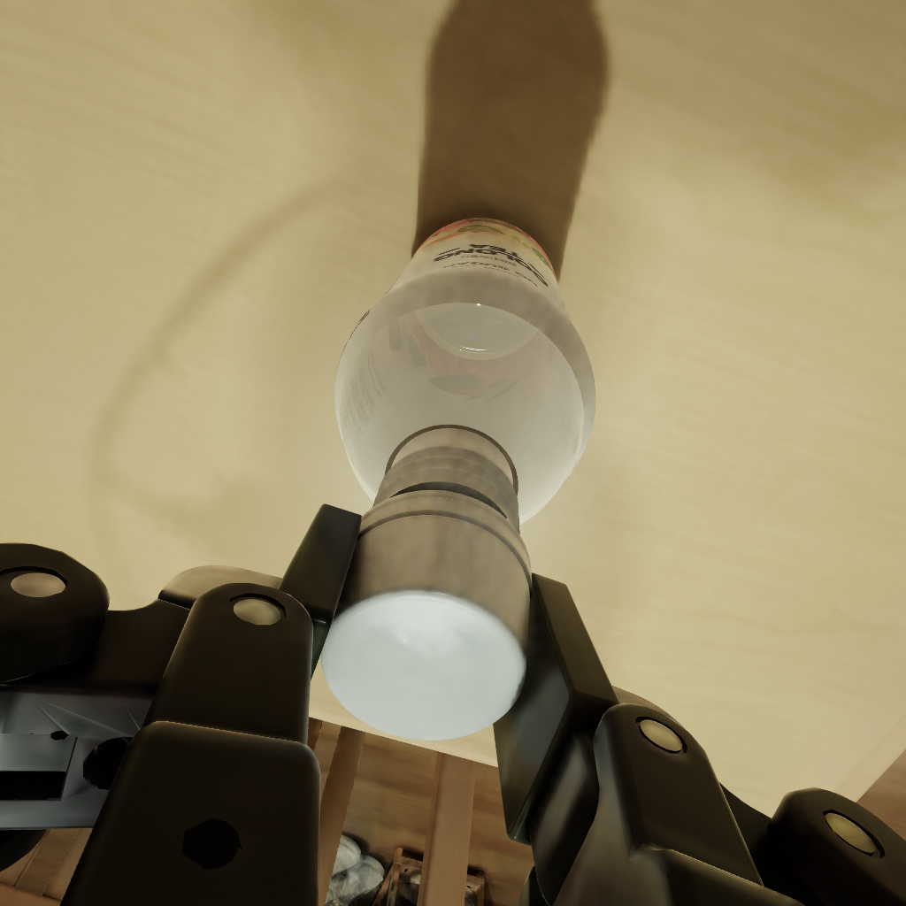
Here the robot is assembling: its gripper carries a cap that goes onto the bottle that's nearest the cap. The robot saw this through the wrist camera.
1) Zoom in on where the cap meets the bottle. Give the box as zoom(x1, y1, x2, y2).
zoom(290, 440, 580, 730)
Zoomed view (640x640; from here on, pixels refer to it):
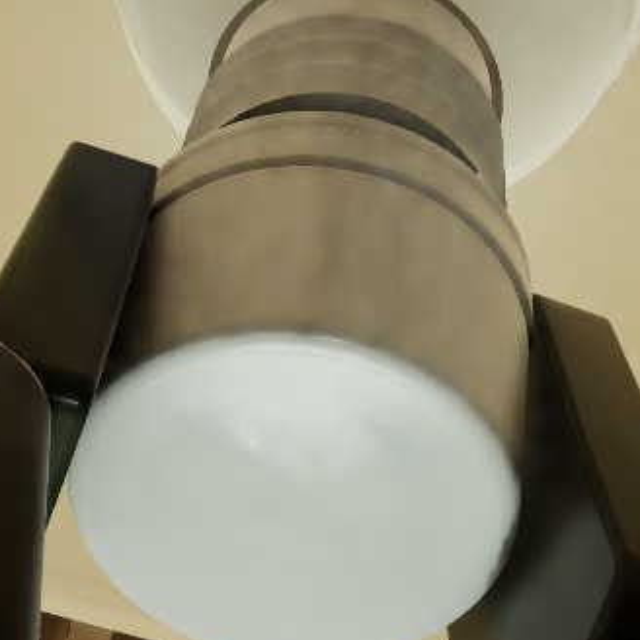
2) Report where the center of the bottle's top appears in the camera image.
(334, 233)
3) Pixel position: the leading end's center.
(321, 288)
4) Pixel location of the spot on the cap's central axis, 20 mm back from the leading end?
(295, 475)
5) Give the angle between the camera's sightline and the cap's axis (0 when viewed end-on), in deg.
38°
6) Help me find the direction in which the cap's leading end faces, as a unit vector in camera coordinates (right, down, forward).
[0.06, -0.45, 0.89]
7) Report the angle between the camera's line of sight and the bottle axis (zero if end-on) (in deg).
35°
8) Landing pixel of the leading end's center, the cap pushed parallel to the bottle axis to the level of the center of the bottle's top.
(322, 284)
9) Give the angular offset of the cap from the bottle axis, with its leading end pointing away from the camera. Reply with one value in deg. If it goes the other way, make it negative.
-1
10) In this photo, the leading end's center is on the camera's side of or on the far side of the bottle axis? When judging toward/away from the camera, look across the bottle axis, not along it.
Far side
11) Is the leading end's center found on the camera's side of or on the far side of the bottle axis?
Far side
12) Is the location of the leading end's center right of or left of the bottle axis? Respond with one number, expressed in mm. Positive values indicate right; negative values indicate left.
0
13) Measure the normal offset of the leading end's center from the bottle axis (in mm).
5 mm
